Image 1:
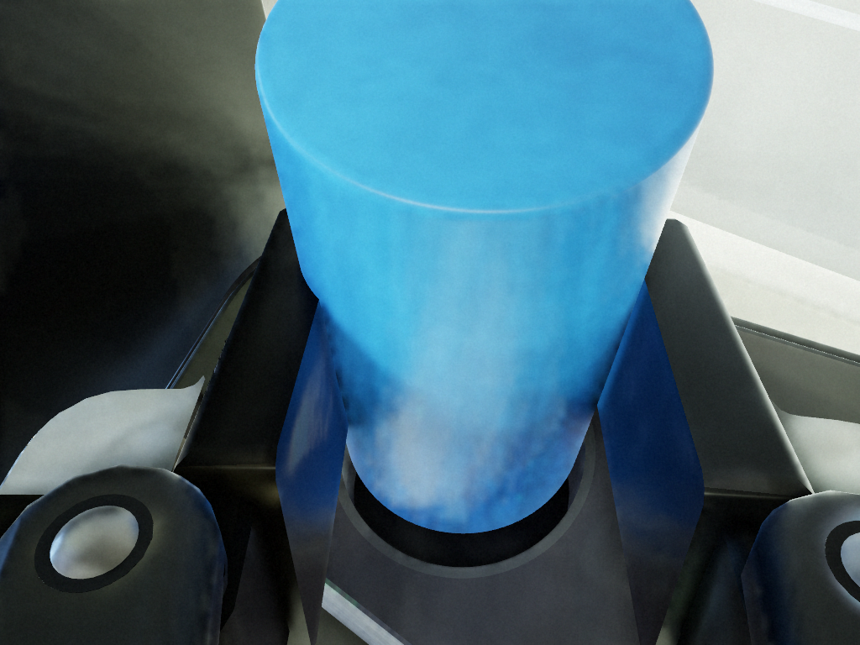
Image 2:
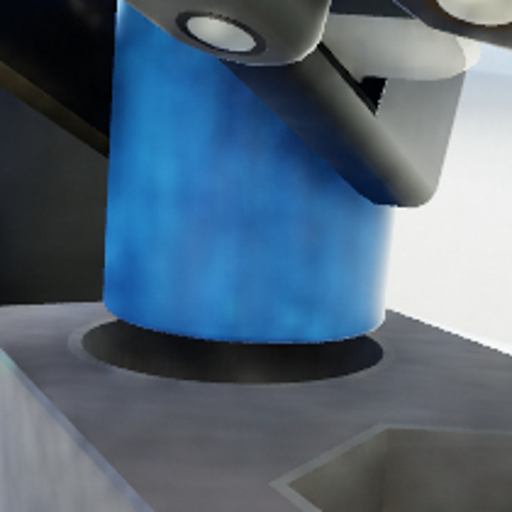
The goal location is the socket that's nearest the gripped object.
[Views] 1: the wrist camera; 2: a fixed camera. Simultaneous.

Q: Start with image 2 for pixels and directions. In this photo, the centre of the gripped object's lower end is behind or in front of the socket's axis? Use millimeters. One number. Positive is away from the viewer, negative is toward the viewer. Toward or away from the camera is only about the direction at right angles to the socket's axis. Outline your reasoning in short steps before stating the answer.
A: Image 2: lower end at (245, 312), socket at (235, 342)
Image 1: lower end at (463, 419), socket at (462, 442)
Let g be the gap along the axis, d the offset away from image 2's camera, and s the offset to the right in image 2
s ≈ 1.0 mm
In image 2 it looks 3.5 mm out along the axis: 0.97 g + 0.24 d = 3.5
In image 1 it looks 3.1 mm out along the axis: 0.38 g + 0.79 d + 0.47 s = 3.1
Solving: g = 3.2 mm, d = 1.8 mm
Answer: 1.8
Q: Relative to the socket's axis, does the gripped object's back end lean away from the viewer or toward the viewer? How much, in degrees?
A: 0°
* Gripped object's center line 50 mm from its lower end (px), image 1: (477, 151)
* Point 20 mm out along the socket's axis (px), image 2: (244, 163)
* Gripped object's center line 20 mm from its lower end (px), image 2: (257, 134)
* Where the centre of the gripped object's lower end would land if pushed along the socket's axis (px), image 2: (244, 339)
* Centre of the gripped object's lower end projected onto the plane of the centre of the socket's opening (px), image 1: (462, 429)
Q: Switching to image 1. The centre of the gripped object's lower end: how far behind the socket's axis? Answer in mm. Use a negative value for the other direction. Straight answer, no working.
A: 2.0
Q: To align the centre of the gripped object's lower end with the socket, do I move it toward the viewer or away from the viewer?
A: Toward
